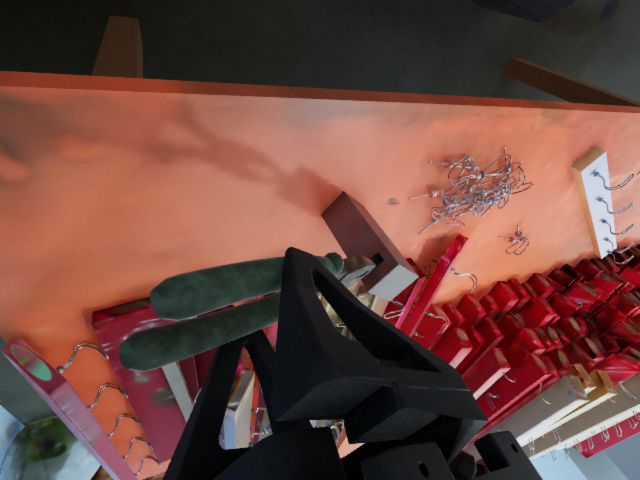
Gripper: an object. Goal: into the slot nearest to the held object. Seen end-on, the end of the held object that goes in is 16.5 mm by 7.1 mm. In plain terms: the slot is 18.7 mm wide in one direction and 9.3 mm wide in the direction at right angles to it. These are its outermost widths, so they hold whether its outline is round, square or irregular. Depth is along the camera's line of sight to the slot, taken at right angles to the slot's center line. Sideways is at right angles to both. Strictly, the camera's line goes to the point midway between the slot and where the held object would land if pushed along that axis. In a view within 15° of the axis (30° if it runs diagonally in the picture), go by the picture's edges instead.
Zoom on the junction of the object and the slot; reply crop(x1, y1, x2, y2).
crop(310, 230, 410, 330)
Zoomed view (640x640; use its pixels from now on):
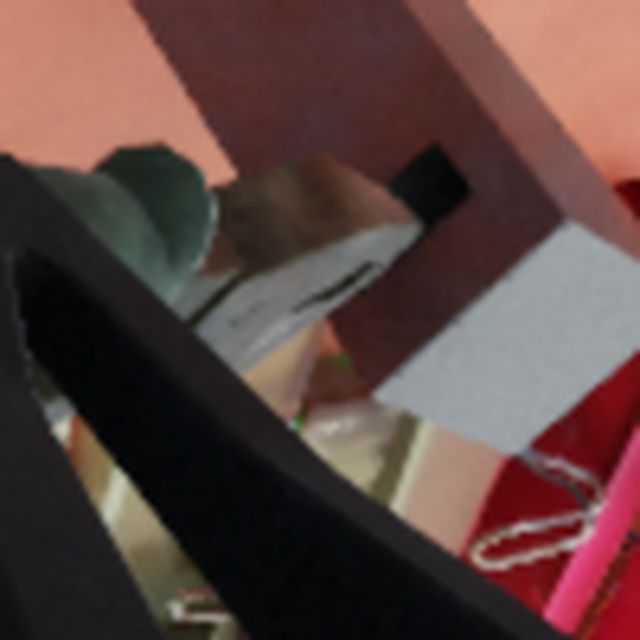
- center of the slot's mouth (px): (397, 217)
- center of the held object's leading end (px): (391, 237)
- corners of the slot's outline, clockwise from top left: (324, 240), (435, 138), (474, 192), (359, 296)
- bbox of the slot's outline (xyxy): [324, 138, 474, 296]
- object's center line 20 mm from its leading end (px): (313, 258)
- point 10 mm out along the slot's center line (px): (351, 192)
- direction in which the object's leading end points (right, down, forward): [0.55, -0.05, 0.83]
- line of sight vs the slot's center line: 37 degrees
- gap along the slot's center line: 3.9 mm
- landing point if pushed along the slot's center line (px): (409, 246)
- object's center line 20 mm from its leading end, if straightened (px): (294, 186)
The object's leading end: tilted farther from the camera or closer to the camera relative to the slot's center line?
farther
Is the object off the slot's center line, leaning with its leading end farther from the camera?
yes
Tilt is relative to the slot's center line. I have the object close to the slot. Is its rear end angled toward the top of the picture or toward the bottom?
Bottom
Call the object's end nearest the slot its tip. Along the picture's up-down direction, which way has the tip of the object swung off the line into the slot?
Upward
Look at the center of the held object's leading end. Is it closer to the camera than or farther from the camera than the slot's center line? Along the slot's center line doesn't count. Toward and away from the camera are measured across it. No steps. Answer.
closer
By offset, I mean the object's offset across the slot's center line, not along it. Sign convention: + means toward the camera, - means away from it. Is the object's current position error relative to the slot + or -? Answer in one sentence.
The error is +.
